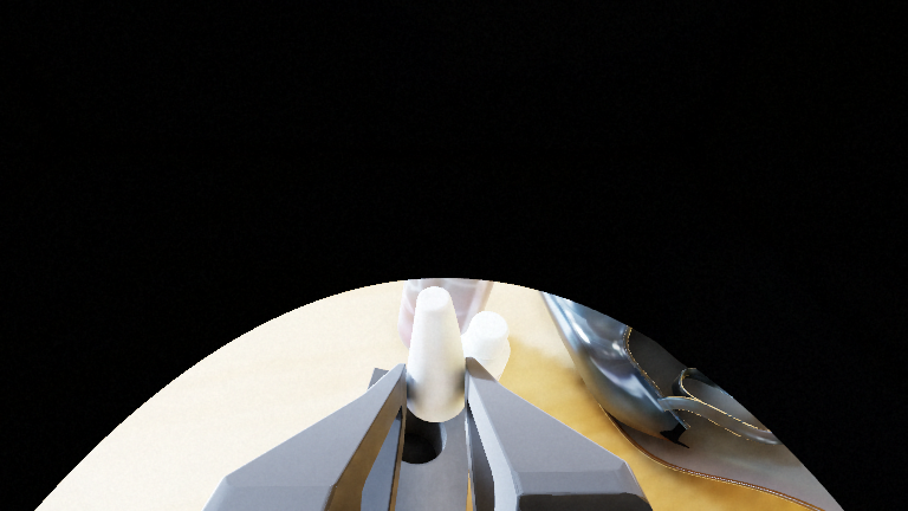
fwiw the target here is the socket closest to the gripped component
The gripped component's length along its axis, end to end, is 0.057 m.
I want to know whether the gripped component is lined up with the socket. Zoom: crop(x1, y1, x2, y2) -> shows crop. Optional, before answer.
crop(310, 210, 590, 490)
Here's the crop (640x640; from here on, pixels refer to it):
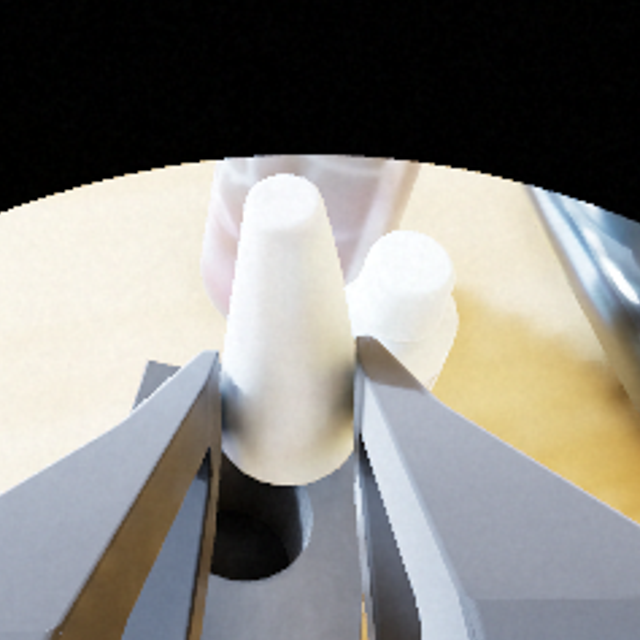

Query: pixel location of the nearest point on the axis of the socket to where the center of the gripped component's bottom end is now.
[262, 443]

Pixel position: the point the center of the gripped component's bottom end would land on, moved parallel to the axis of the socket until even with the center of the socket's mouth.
[267, 487]

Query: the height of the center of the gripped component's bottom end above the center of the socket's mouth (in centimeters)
2.27

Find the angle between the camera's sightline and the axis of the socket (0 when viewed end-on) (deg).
26

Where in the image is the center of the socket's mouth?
[243, 511]

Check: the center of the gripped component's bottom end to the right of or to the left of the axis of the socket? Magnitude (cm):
0.29 cm right

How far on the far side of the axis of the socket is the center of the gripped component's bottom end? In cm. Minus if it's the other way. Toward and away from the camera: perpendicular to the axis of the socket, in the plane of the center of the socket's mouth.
0.55

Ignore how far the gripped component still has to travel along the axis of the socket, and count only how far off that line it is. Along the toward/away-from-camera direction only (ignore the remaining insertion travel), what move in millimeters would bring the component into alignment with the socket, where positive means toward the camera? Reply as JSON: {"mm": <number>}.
{"mm": 5.5}

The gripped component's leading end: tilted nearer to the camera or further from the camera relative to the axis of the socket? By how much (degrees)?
8 degrees further

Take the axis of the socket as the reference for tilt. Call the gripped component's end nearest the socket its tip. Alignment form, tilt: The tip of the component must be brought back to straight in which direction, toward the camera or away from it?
The tip must be brought back 8° toward the camera.

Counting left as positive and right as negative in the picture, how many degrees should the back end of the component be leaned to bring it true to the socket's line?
-8°

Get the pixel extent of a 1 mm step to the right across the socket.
5.8

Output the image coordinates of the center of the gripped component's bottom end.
[289, 418]

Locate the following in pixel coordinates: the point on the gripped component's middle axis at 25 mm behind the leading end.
[287, 339]

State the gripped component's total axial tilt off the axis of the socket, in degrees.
12
